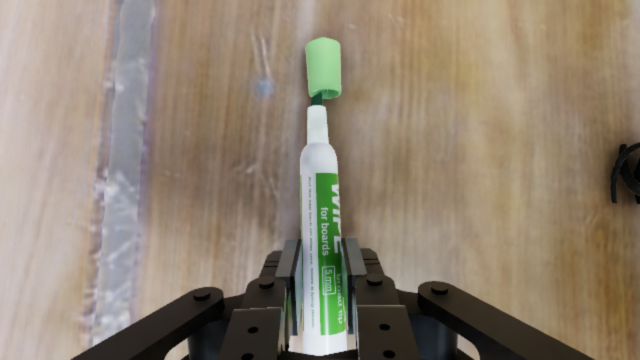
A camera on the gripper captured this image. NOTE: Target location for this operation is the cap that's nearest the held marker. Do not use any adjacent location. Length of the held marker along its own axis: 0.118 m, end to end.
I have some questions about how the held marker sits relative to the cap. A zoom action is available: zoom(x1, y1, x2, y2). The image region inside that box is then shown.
zoom(240, 50, 380, 190)
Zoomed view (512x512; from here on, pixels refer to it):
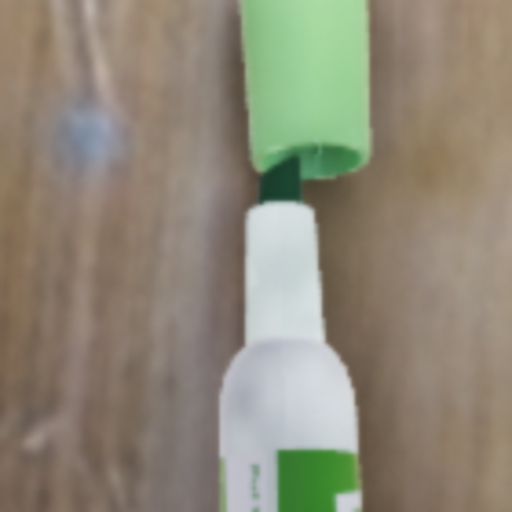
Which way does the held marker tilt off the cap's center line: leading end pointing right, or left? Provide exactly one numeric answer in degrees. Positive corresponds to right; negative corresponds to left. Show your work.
Leading end at (286, 156)
30 mm back along its center line: (294, 403)
If it were straight, that would be at (298, 403)
The difference has a component of 3.7 px left
At about 8.5 px/mm, that's 3.7 / 8.5 = 0.4 mm
Its back end leans asin(0.4 / 30) = 1° that way, so its leading end points right
Answer: +1
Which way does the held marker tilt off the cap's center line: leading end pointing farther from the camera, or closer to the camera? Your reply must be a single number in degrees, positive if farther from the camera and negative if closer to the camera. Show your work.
If it were straight, the held marker would be seen about 71° from end-on
It's seen about 71° from end-on
Its back end leans 71 - 71 = 0°
Answer: 0
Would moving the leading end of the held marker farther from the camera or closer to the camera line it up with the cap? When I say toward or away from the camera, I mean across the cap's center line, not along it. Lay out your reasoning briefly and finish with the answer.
Leading end at (286, 156), cap at (311, 161)
Gap along the axis ≈ 4.4 mm
Pushed straight in, it lands at (284, 120)
Its miss has a component of 42.6 px closer to the camera
Scale that way ≈ 2.72 px/mm
Offset = 42.6 / 2.72 = 15.7 mm
Answer: farther
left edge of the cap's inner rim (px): (260, 164)
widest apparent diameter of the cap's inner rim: 102 px
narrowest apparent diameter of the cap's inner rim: 33 px
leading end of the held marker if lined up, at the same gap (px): (313, 194)
